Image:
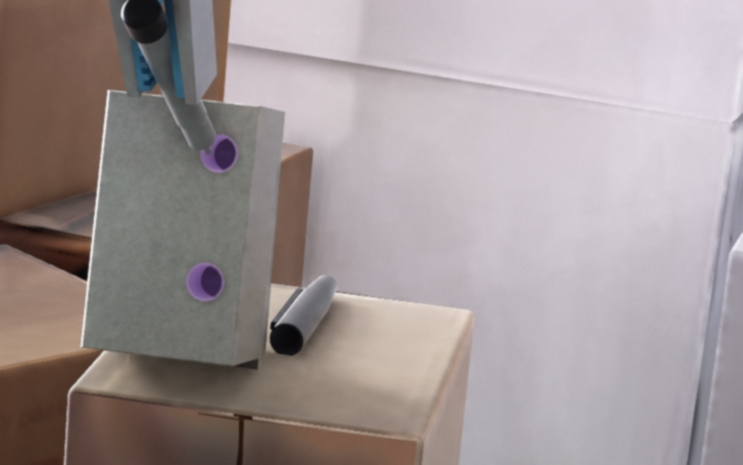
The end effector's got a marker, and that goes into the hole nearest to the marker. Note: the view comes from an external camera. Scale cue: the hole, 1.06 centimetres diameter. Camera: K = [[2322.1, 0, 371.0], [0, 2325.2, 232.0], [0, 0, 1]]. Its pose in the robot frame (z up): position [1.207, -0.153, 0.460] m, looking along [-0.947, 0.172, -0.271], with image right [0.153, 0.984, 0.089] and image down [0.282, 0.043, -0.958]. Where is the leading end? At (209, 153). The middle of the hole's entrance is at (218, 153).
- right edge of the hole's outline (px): (235, 153)
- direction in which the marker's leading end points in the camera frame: [0.18, 0.47, 0.86]
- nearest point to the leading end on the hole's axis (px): (218, 153)
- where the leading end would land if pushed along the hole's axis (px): (209, 153)
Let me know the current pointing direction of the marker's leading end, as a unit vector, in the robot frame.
[-0.66, 0.35, -0.67]
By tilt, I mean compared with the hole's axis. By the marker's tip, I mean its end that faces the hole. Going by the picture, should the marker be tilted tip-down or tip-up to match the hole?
tip-up
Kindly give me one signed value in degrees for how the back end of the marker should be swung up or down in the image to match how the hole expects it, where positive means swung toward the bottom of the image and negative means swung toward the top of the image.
+28.5°
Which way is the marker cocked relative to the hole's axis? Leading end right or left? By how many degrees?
right, 2.6°
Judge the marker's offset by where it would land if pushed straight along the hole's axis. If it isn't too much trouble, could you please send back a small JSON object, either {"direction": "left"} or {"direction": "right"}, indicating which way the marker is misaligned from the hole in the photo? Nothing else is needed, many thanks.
{"direction": "left"}
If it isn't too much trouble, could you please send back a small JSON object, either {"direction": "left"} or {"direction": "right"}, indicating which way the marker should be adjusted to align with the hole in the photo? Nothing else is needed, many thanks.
{"direction": "right"}
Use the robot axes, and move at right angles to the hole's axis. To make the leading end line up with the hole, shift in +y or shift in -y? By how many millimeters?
+y, 2.9 mm
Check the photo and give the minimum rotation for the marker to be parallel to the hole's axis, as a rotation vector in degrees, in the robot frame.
[8, 27, 6]
